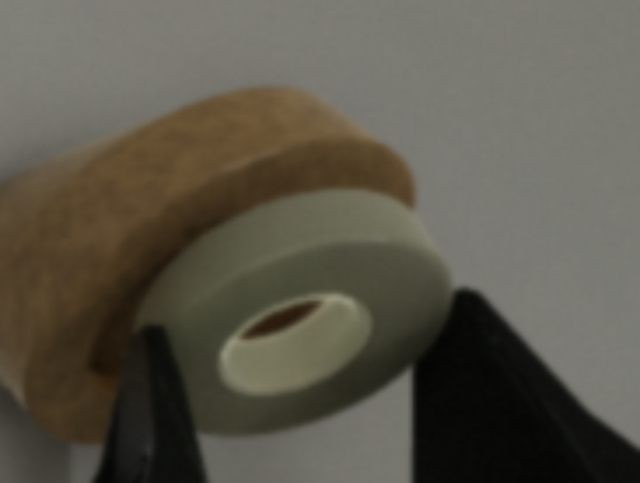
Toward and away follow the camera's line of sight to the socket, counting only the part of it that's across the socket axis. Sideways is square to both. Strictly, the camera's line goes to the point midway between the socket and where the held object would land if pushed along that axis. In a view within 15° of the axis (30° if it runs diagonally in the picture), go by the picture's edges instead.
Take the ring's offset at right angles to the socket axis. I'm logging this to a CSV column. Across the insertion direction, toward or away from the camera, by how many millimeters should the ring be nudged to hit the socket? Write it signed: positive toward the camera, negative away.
-7.8

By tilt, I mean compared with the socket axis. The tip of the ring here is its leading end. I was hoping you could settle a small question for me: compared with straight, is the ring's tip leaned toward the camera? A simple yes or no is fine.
No

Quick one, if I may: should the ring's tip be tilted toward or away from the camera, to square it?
Toward

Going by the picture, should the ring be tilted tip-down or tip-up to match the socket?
tip-down

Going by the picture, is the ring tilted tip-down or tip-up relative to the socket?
tip-up

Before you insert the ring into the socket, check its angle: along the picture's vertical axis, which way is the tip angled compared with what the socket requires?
Up

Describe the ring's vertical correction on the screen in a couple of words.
Move it down

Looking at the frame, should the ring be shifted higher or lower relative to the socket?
Lower
